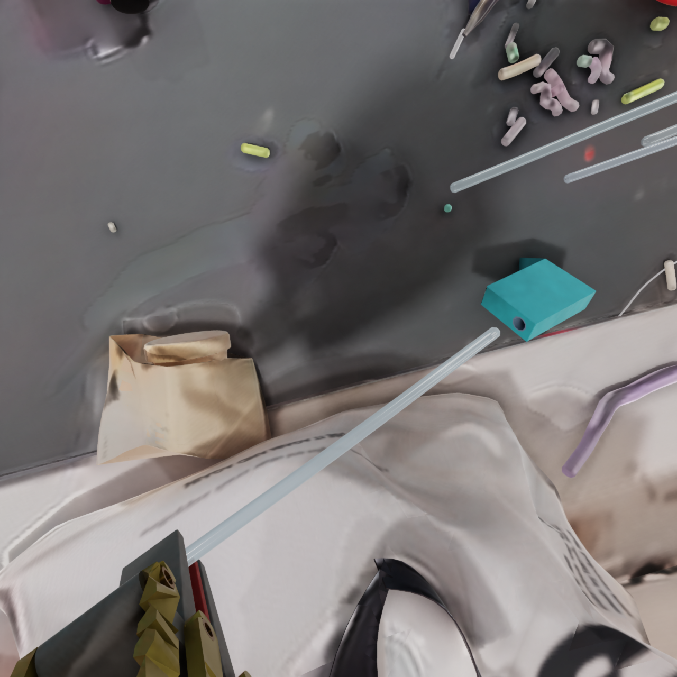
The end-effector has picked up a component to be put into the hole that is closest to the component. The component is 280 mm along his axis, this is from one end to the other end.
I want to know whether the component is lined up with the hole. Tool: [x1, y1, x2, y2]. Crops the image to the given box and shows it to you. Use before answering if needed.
[440, 290, 540, 390]
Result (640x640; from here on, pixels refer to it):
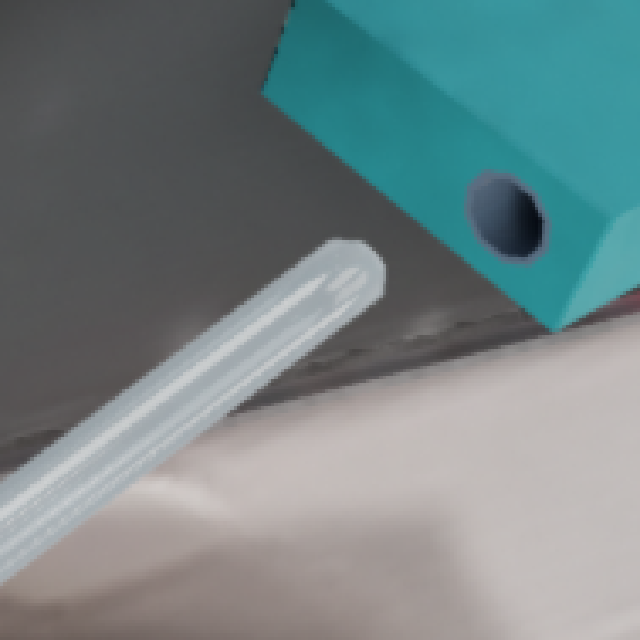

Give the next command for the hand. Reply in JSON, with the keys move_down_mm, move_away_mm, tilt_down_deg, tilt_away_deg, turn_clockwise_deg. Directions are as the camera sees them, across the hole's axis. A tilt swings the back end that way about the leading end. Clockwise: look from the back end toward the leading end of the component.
{"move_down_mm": 2.6, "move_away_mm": 1.3, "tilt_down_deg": -7, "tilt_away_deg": 0, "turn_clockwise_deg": 0}

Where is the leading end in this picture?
[367, 259]

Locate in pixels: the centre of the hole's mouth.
[506, 218]

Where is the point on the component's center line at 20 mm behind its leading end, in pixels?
[217, 371]

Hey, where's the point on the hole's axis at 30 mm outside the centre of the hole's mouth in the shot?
[267, 346]

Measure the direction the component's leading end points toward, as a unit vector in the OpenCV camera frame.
[0.80, -0.50, 0.34]

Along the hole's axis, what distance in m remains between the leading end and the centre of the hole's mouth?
0.0169 m

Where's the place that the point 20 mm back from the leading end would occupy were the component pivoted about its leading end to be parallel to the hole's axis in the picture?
[201, 347]

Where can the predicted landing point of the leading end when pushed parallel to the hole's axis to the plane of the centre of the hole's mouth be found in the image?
[500, 189]
